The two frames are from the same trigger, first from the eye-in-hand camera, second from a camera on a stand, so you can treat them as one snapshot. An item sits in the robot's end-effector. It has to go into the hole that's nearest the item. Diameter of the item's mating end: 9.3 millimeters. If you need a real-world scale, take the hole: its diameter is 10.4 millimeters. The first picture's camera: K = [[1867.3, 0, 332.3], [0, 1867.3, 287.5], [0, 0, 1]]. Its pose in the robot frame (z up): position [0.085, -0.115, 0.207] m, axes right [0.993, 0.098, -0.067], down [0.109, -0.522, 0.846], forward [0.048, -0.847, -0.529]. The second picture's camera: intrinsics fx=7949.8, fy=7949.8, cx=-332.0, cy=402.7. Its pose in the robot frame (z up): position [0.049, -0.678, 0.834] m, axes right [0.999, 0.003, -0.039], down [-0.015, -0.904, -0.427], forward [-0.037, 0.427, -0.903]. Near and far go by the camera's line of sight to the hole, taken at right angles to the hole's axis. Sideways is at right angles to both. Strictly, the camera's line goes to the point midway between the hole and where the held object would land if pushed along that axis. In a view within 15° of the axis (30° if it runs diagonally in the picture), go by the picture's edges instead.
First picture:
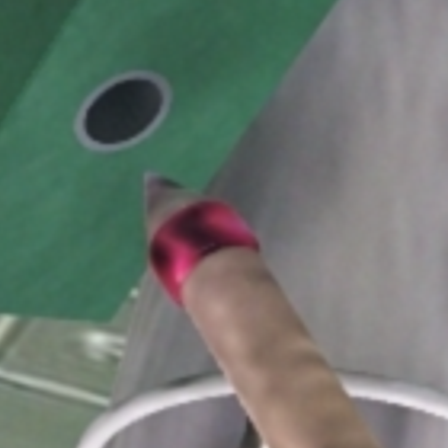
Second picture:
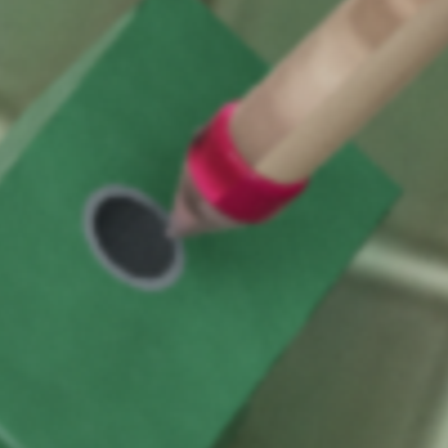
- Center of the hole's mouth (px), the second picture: (133, 237)

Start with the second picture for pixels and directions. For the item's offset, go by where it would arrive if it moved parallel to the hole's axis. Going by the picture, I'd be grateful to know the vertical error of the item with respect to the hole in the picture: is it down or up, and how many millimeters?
Down, 2.5 mm
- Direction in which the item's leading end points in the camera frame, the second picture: [-0.49, 0.49, 0.73]
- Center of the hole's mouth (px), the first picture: (123, 111)
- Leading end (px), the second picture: (170, 235)
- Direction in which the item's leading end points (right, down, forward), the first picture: [-0.47, -0.70, 0.53]
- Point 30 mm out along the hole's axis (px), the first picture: (235, 284)
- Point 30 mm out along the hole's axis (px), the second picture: (288, 94)
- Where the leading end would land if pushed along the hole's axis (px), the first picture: (123, 135)
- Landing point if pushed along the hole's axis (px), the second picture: (135, 268)
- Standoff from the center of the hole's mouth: 7.0 mm

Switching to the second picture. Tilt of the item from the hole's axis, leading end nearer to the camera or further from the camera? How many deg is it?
0.2° further
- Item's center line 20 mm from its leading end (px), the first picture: (220, 288)

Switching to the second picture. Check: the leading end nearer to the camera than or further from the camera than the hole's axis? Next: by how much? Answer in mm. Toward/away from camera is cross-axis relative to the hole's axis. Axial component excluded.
3.1 mm nearer

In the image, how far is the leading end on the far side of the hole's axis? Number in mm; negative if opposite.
-3.1
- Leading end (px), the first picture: (147, 173)
